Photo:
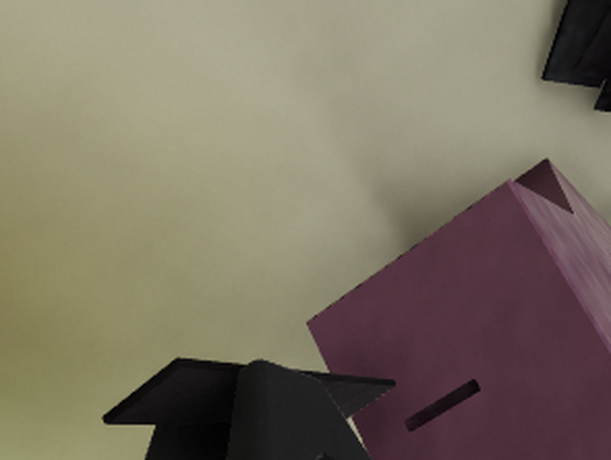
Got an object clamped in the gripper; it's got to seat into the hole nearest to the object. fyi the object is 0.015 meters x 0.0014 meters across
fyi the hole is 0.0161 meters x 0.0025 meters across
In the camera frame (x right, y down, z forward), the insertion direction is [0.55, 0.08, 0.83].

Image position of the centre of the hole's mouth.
[441, 405]

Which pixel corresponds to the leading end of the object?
[364, 403]

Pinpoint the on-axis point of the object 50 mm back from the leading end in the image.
[180, 393]

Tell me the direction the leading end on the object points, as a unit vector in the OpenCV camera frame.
[0.55, 0.11, 0.83]

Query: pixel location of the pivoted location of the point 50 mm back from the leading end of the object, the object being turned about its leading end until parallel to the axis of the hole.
[182, 402]

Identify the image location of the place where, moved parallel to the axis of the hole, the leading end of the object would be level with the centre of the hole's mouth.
[386, 403]

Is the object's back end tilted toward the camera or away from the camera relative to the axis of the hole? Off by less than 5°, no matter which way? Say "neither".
neither

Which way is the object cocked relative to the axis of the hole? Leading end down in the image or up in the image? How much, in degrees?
Down, 1°

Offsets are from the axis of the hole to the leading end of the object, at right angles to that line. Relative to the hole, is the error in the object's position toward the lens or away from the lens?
Away from the lens

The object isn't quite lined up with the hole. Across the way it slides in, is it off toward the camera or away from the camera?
away

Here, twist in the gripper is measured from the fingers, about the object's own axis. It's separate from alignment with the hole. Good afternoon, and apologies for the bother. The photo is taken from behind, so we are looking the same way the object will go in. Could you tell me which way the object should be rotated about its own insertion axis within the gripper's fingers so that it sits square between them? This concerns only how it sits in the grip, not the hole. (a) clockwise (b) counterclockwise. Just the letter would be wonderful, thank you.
a

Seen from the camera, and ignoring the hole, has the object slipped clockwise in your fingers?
No
